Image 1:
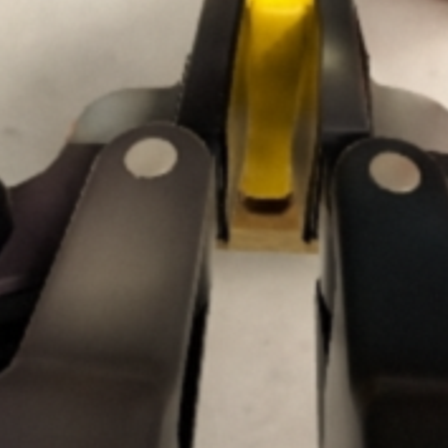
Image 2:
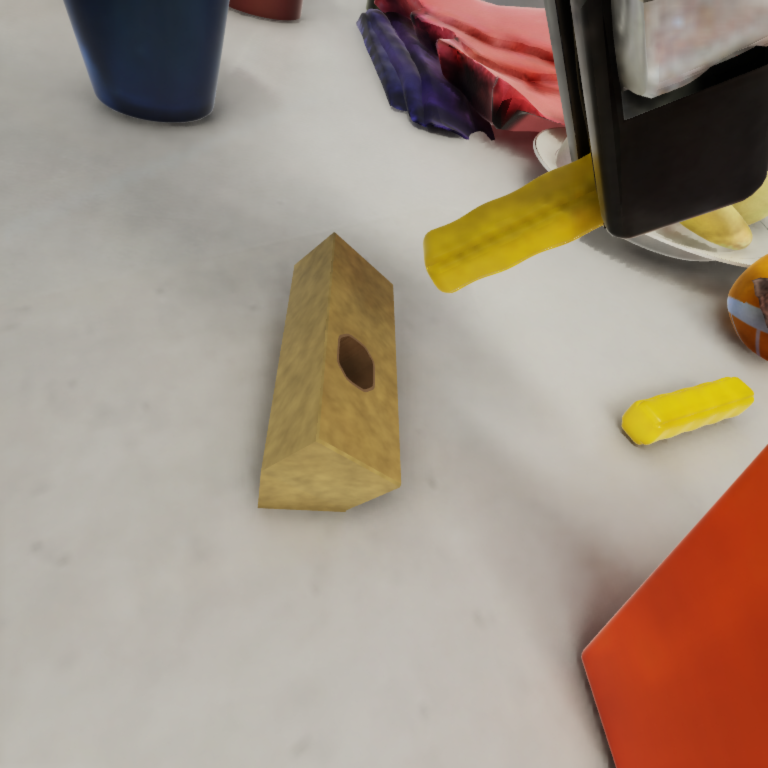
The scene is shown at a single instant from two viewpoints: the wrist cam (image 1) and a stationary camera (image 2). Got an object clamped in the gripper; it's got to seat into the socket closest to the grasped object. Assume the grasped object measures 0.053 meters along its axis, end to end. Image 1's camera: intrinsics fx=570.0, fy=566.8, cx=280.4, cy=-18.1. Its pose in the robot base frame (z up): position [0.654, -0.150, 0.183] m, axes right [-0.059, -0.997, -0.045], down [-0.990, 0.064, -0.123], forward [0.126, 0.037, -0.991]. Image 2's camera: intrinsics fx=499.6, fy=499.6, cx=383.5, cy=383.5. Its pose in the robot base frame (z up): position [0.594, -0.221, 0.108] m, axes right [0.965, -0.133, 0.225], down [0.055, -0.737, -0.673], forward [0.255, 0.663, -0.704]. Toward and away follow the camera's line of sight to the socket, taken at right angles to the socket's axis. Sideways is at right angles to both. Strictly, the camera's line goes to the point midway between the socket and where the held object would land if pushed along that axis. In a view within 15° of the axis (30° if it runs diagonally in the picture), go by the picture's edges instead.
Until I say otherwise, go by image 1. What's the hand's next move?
Tilt the object's rear end 11 deg towards the camera, pivoting on its leading end. Shift the object 9.9 mm away from the camera. Then push it straight in.
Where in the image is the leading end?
(266, 181)
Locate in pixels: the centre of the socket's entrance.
(267, 191)
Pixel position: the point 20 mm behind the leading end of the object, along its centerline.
(270, 120)
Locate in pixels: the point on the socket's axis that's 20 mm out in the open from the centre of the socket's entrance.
(269, 158)
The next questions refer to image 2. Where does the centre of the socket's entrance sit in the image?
(356, 362)
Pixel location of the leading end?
(430, 267)
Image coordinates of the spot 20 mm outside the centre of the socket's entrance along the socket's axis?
(422, 320)
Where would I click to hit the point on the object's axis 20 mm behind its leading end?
(528, 221)
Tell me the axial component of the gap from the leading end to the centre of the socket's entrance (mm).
29.8
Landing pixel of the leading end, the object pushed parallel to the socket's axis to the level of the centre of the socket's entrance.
(326, 339)
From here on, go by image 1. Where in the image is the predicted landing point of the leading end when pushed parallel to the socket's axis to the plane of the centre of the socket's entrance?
(263, 229)
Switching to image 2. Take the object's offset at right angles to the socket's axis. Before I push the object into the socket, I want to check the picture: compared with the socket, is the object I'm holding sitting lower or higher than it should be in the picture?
higher
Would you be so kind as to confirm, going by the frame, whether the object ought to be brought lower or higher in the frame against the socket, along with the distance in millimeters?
Lower, 8.3 mm
